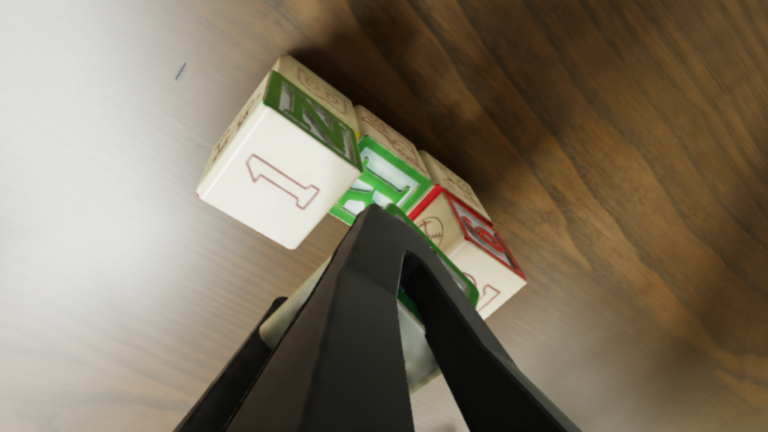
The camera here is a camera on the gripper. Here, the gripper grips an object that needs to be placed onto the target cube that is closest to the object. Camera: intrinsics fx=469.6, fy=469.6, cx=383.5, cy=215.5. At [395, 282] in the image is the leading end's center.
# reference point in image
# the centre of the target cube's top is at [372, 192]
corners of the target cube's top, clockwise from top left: [365, 132], [436, 182], [379, 244], [308, 202]
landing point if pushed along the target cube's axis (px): [373, 191]
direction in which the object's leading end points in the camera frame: [0.31, -0.29, 0.90]
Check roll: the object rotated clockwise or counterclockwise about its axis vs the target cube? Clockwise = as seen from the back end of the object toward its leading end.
clockwise
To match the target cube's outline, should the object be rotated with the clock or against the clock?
against
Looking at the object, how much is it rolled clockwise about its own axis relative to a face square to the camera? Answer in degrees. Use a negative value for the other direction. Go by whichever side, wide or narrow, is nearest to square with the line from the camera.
12
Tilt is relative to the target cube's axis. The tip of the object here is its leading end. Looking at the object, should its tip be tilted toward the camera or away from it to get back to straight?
toward
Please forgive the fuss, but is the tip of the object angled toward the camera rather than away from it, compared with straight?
No
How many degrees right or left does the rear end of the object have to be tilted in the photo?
22° right.
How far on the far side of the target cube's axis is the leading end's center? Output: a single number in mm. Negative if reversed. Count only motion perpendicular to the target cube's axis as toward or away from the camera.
-0.4
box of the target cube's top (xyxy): [308, 132, 436, 244]
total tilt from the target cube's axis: 29 degrees
